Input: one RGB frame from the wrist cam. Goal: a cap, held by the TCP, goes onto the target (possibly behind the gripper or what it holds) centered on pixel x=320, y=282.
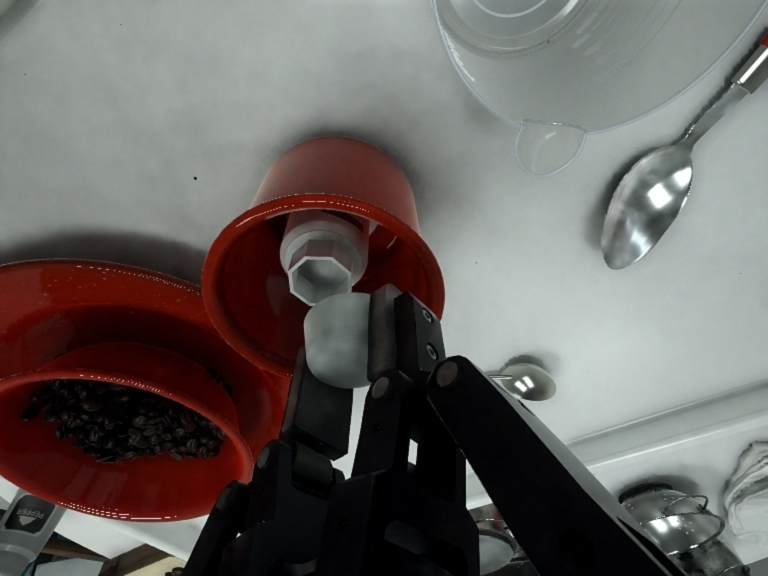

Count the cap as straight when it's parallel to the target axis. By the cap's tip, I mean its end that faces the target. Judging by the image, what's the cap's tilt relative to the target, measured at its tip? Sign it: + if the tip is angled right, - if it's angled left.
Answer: -5°
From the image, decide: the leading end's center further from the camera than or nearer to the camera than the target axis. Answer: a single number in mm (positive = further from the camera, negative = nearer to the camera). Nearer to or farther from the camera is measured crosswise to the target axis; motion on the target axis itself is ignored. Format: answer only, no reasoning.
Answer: -5.6
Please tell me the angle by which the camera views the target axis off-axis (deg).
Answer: 38
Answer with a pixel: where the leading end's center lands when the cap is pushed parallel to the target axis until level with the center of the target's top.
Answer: (355,274)
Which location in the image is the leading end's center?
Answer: (351,325)
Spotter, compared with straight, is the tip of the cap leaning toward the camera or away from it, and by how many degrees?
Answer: Toward the camera, 6°
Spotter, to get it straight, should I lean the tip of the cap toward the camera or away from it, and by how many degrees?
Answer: Away from the camera, 6°
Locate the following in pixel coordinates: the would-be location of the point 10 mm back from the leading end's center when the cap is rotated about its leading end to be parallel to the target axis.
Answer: (350,346)
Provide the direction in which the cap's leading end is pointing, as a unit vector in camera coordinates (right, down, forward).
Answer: [-0.09, -0.70, 0.70]
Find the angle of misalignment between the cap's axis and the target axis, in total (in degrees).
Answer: 8
